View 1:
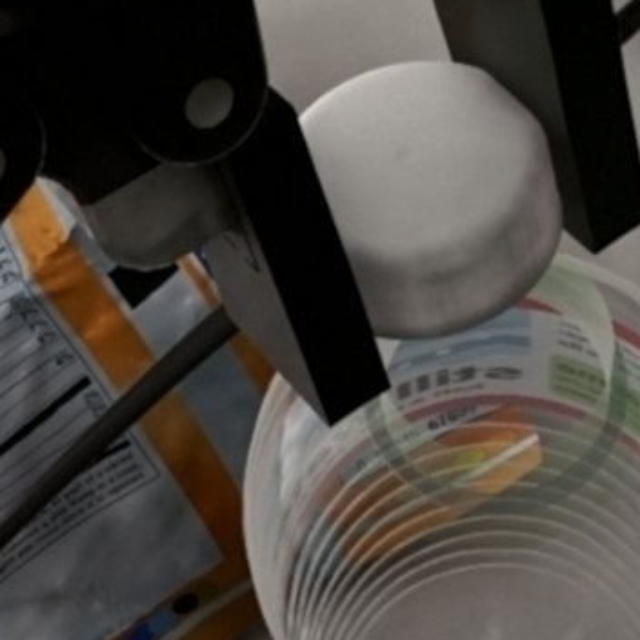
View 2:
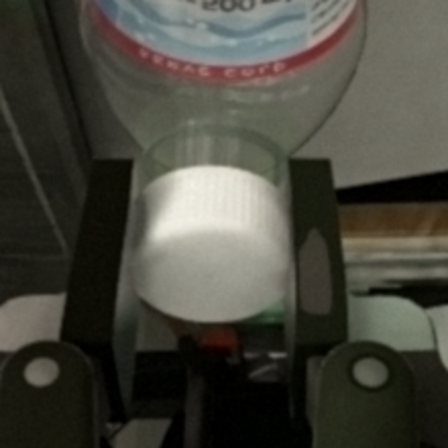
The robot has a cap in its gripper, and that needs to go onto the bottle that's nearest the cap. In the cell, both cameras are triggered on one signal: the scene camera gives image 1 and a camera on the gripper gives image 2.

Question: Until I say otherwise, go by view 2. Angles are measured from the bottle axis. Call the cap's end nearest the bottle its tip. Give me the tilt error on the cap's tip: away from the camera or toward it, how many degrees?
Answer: Away from the camera, 15°

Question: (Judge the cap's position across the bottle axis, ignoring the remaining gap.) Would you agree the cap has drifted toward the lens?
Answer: Yes
